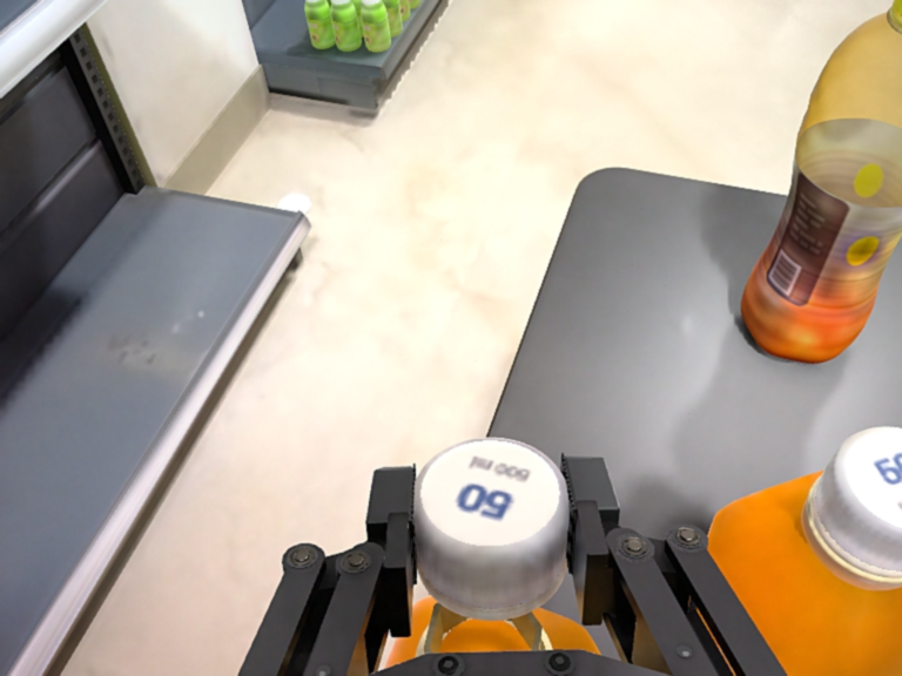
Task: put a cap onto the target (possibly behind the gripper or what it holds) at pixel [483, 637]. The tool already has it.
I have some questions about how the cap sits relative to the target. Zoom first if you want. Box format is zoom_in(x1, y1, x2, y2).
zoom_in(330, 376, 630, 676)
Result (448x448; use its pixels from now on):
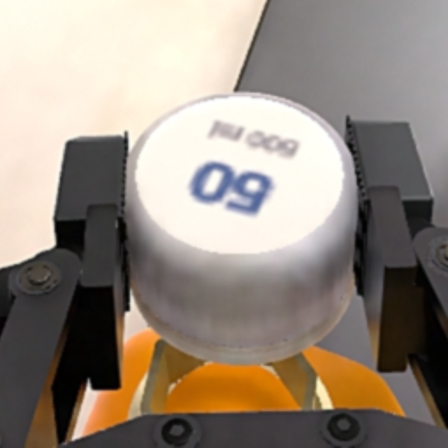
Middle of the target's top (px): (229, 391)
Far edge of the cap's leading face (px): (237, 180)
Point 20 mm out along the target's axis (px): (226, 340)
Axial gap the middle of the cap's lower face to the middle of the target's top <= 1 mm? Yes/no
No
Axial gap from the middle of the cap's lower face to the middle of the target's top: 16.0 mm
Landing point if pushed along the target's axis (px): (242, 311)
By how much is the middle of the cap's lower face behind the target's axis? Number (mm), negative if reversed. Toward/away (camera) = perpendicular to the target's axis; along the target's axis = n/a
12.2
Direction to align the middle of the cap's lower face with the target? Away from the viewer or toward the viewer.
Toward
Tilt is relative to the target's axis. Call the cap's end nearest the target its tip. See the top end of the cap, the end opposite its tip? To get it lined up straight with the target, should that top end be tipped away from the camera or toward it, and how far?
Toward the camera, 13 degrees.
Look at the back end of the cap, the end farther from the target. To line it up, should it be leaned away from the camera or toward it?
Toward it
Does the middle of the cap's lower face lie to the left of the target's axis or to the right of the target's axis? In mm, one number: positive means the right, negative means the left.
2.5
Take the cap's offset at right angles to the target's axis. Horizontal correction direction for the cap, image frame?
left
